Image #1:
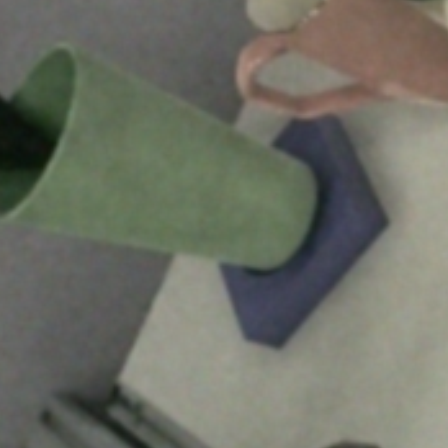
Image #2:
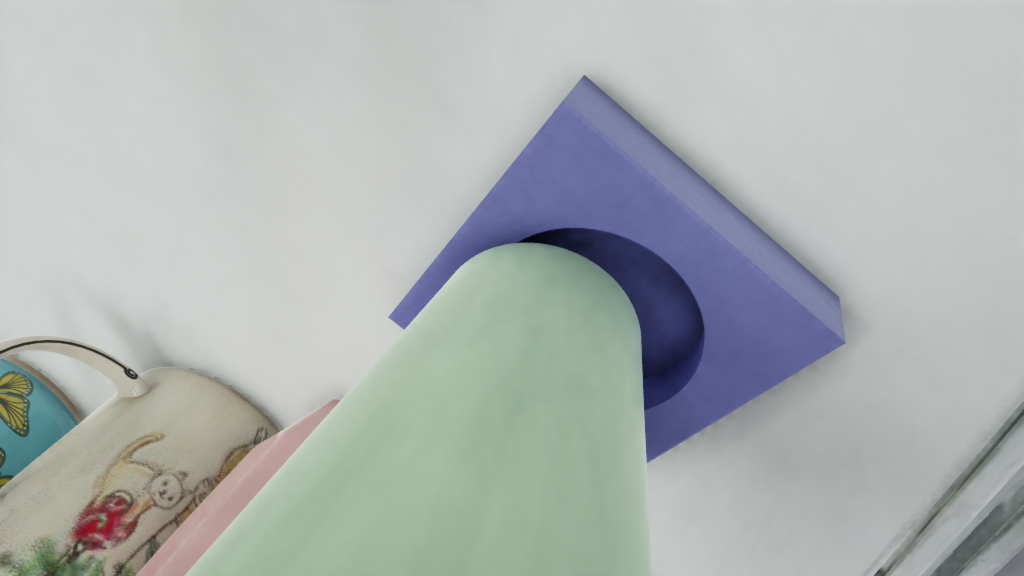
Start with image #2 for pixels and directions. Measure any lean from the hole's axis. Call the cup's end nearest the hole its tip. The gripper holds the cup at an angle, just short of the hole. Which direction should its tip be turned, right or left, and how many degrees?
Right, 3 degrees
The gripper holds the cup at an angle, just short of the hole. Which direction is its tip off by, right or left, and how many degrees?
Left, 3 degrees
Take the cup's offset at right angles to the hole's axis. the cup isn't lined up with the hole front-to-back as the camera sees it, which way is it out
back, away from the camera
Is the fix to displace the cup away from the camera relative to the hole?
No
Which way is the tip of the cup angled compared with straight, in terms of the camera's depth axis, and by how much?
Away from the camera, 2°
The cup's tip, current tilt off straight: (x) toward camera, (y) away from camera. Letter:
y
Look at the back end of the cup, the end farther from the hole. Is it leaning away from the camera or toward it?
Toward it
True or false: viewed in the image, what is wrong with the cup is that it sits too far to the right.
False
